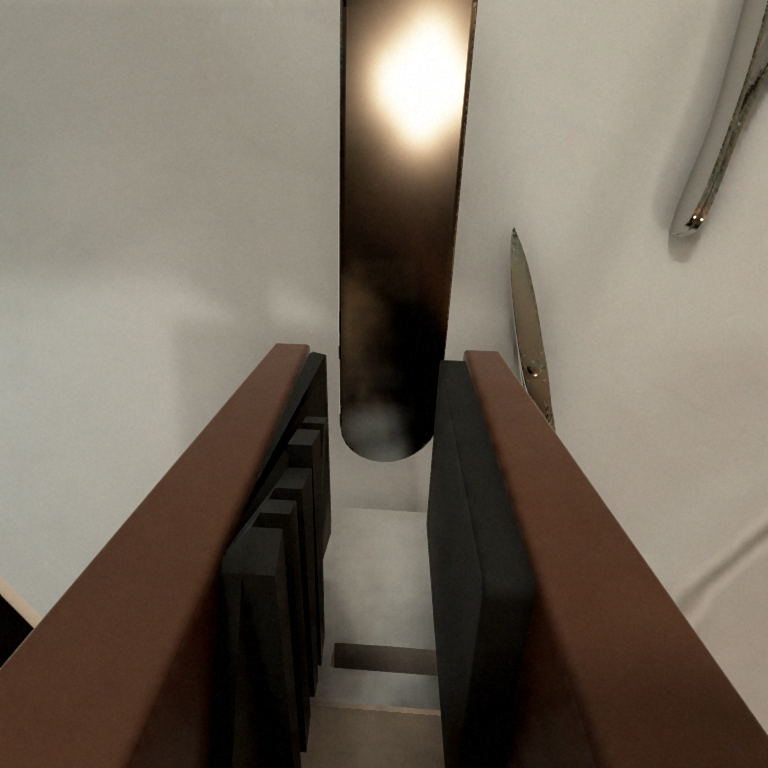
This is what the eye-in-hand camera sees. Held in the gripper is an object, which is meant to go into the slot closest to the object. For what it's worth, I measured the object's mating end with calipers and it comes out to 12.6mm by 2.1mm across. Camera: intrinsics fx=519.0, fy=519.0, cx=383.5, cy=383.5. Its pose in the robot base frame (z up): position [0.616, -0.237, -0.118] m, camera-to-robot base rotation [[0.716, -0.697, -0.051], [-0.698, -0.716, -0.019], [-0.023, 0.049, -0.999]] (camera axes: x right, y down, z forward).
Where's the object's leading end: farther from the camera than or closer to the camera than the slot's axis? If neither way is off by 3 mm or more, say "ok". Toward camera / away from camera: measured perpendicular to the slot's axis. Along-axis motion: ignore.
farther
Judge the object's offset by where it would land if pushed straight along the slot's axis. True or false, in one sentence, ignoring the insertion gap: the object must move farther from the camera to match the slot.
False, it must not move farther from the camera.
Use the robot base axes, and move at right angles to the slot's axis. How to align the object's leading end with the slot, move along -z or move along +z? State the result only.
+z
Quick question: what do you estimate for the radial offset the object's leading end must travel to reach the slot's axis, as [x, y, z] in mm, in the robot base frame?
[-2.1, -4.6, 16.2]
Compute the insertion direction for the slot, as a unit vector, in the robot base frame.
[-0.70, -0.65, -0.28]
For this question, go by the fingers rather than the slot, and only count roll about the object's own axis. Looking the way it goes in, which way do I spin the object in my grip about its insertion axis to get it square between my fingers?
Clockwise
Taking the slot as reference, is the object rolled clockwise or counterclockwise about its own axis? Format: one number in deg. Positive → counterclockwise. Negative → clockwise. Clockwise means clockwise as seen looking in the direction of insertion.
+10.2
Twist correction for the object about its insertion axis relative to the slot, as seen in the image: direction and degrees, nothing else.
clockwise 10.2°
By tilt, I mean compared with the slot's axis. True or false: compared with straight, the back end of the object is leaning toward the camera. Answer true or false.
true
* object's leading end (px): (387, 456)
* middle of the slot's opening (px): (392, 659)
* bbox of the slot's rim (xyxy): [329, 642, 455, 677]
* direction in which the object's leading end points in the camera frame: [-0.03, 0.84, 0.55]
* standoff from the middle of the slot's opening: 17.3 mm
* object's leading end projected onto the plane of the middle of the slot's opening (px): (381, 563)
